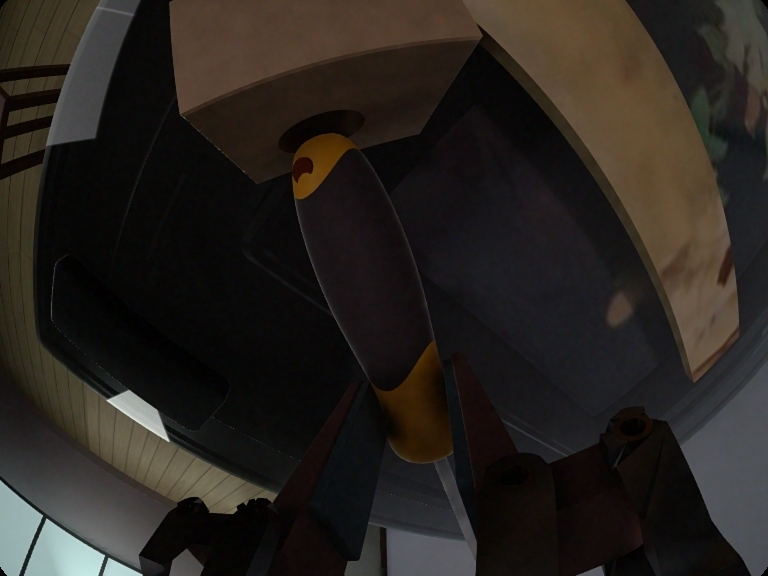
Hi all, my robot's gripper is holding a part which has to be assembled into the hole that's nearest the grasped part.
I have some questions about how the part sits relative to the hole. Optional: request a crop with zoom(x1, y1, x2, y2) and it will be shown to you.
zoom(140, 50, 510, 420)
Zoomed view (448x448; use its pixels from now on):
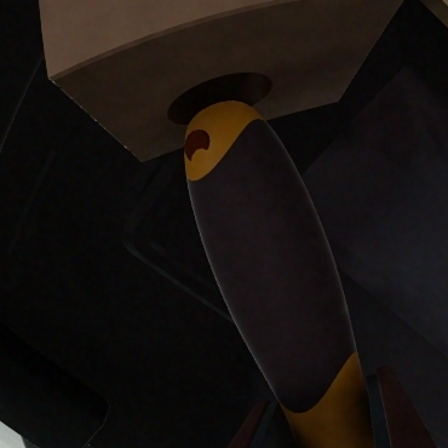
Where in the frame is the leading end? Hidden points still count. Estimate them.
[215, 110]
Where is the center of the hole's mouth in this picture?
[220, 100]
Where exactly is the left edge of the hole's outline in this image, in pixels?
[168, 119]
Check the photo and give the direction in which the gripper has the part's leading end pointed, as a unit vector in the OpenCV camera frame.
[-0.35, -0.93, -0.11]
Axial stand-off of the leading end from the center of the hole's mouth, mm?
1.5 mm
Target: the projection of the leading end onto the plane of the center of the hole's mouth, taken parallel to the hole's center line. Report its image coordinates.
[214, 105]
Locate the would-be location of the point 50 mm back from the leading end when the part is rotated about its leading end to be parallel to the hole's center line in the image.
[275, 287]
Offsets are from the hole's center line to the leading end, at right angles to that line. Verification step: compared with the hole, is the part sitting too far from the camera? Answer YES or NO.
YES
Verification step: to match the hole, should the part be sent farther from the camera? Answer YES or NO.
NO
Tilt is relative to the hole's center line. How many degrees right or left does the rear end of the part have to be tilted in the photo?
2° left.
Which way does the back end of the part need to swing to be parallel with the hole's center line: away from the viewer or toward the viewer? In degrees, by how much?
Away, 1 deg
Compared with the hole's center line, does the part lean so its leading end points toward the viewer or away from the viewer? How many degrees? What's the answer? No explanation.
Away, 1 deg
